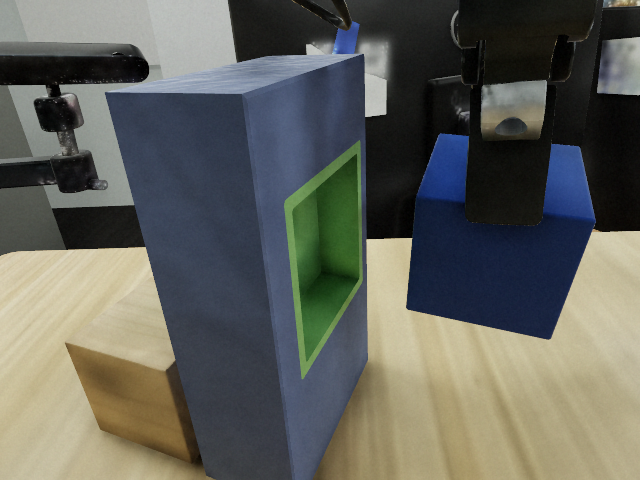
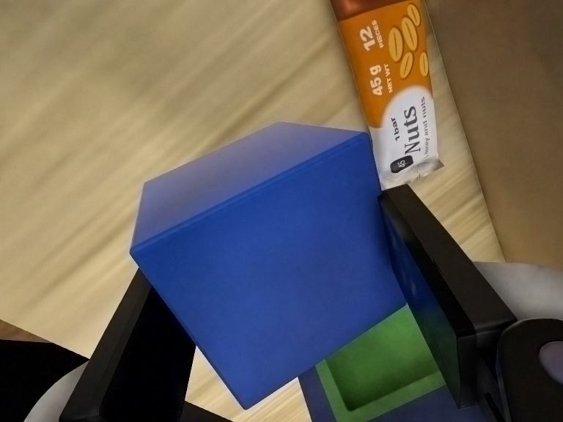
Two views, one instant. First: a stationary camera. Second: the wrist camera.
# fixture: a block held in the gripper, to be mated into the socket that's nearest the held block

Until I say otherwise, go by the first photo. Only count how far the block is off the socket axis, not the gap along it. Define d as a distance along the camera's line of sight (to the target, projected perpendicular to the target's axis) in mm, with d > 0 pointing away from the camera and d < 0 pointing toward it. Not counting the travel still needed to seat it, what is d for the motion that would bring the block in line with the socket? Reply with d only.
-26.4
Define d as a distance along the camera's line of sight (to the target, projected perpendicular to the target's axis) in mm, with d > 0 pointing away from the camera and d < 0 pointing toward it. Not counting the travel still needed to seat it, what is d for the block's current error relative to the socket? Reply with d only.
26.4
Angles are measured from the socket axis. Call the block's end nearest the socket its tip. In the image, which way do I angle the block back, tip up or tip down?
Tip down
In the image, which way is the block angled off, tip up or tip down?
Tip up
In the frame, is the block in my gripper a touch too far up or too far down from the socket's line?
up
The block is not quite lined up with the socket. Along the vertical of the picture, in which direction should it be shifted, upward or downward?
Downward
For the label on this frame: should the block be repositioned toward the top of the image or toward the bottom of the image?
Bottom
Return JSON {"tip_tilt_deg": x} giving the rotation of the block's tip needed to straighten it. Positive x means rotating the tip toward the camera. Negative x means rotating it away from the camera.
{"tip_tilt_deg": -4.2}
